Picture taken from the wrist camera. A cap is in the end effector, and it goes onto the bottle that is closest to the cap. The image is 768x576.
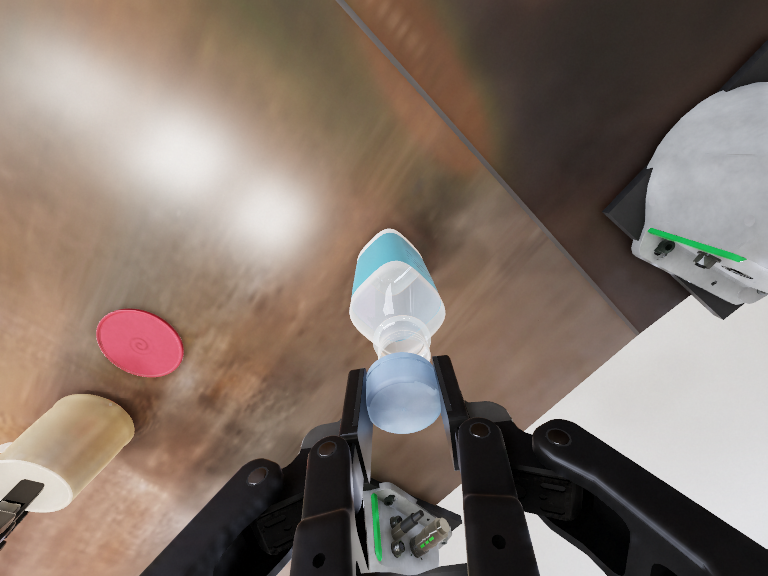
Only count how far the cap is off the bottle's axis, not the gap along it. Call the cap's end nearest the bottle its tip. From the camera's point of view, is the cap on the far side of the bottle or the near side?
The near side
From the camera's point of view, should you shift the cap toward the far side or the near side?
The far side
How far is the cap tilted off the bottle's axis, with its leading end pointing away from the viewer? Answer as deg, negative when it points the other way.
-2
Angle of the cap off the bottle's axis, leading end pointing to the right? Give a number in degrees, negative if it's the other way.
1
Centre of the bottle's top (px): (404, 359)
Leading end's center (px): (401, 380)
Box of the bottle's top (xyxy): [378, 337, 430, 380]
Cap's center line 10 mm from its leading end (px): (403, 397)
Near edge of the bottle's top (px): (401, 337)
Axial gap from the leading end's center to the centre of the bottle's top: 22 mm
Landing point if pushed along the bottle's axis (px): (397, 350)
